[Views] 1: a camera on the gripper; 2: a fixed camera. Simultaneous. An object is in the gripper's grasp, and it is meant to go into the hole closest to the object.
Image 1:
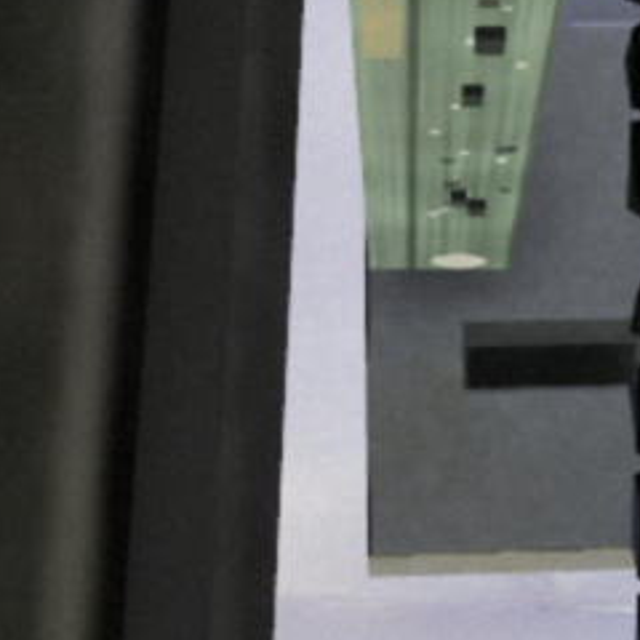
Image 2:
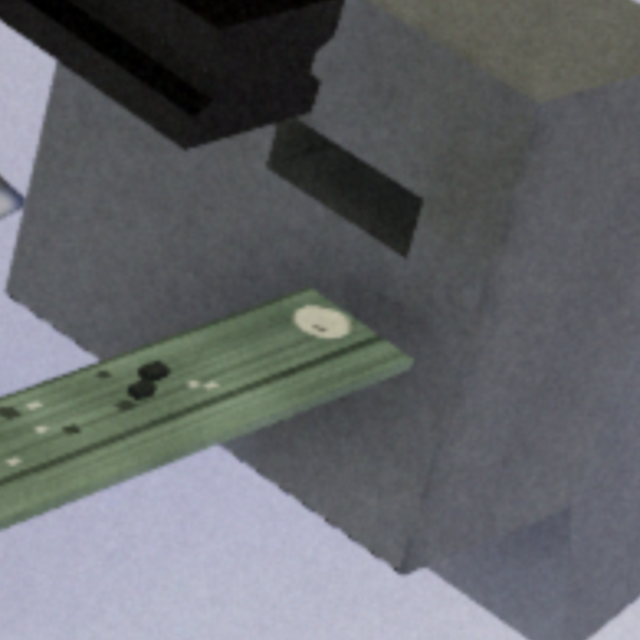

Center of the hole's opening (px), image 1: (558, 353)
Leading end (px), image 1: (439, 263)
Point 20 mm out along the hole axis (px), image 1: (579, 311)
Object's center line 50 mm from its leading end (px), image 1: (450, 91)
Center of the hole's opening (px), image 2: (343, 183)
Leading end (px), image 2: (359, 327)
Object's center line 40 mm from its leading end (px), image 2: (24, 453)
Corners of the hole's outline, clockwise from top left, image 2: (281, 108), (424, 199), (406, 259), (265, 167)
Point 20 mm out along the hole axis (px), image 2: (185, 229)
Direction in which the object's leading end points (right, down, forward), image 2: [0.65, -0.26, 0.71]
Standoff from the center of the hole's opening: 0.007 m
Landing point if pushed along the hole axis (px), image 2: (414, 308)
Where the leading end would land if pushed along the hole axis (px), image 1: (437, 280)
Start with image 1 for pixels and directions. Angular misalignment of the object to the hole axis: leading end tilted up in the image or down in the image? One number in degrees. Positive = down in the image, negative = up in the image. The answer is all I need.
1.0
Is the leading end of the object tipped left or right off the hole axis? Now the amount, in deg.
Right, 0.9°
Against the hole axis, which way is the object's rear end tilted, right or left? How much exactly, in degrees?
Left, 0.9°
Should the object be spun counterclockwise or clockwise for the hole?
Counterclockwise
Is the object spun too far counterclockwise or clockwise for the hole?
Clockwise
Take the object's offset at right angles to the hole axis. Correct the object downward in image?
Yes
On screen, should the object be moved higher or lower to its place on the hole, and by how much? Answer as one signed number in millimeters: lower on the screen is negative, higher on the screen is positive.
-6 mm
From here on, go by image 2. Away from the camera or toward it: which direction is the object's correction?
Away from the camera.
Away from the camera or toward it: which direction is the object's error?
Toward the camera.
